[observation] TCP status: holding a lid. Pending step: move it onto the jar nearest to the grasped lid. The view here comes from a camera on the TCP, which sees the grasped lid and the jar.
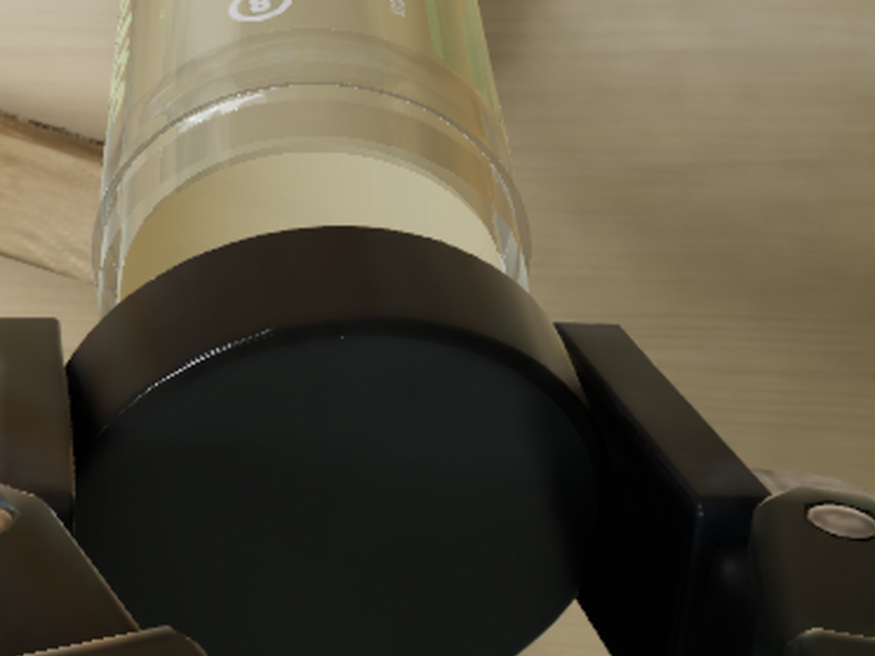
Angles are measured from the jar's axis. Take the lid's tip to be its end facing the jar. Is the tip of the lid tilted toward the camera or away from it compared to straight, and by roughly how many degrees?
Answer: Away from the camera, 3°
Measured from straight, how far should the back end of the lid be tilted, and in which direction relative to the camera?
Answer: 3°, away from the camera
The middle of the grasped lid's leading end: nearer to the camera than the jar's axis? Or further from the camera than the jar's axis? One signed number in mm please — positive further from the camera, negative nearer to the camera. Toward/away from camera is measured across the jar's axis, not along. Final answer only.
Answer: -4
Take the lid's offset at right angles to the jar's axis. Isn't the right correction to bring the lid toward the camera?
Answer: No
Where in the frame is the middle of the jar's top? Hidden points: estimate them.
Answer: (309, 308)
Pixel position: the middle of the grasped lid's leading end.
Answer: (306, 442)
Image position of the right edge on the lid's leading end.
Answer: (573, 409)
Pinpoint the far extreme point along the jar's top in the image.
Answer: (316, 458)
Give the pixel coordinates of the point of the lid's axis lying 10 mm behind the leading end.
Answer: (326, 518)
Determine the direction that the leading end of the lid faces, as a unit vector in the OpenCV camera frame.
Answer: [-0.05, -0.54, 0.84]
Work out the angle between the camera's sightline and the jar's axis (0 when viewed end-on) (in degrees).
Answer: 41
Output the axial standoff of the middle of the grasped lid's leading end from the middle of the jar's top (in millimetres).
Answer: 23
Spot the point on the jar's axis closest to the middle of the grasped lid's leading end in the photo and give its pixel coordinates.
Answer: (317, 470)
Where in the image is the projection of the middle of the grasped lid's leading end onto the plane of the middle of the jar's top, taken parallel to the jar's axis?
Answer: (299, 281)
